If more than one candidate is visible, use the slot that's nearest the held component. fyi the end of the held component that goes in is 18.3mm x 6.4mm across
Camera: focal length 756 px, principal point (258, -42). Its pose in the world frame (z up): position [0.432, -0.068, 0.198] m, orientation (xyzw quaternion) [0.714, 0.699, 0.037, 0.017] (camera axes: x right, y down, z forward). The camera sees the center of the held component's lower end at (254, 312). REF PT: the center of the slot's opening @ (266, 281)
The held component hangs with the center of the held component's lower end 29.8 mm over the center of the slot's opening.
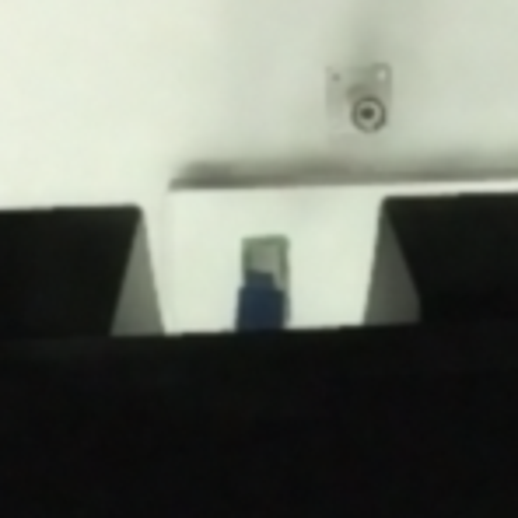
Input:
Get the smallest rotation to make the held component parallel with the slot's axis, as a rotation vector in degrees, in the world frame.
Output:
[0, 1, 0]
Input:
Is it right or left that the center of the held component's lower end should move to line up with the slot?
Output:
right
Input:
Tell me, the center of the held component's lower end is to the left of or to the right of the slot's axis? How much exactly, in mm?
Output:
left, 3.2 mm
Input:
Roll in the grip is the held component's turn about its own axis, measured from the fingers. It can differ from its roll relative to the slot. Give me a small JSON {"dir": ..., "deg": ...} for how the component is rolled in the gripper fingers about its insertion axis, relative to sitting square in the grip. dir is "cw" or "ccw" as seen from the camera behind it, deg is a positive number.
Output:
{"dir": "cw", "deg": 9}
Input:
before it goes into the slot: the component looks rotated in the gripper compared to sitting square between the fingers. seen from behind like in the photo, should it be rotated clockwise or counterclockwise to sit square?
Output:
counterclockwise
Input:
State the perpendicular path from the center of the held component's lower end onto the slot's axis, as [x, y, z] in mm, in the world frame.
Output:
[8.8, 3.6, 0.0]
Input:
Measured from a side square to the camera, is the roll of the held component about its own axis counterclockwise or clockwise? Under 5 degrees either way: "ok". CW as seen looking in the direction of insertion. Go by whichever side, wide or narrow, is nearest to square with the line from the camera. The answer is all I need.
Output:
clockwise
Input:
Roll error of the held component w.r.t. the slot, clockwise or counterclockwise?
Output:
clockwise
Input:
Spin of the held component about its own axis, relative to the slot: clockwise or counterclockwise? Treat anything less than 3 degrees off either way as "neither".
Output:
clockwise
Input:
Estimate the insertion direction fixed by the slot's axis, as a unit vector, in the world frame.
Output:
[0.00, 0.00, -1.00]
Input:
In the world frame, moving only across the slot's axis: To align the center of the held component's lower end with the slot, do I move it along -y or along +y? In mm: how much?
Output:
+y, 3.6 mm
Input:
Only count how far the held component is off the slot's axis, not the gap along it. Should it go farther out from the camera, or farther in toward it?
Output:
Farther out from the camera, 8.9 mm.
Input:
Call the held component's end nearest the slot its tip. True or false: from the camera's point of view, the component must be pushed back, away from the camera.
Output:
True
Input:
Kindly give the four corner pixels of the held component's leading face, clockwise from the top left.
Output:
(244, 269), (274, 272), (263, 354), (234, 351)
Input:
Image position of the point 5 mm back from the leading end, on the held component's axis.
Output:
(254, 324)
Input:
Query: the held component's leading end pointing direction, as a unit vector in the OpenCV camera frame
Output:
[-0.02, -0.06, 1.00]
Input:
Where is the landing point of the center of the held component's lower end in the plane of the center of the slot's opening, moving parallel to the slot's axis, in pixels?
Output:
(251, 248)
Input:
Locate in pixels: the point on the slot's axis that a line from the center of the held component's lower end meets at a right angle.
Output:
(271, 350)
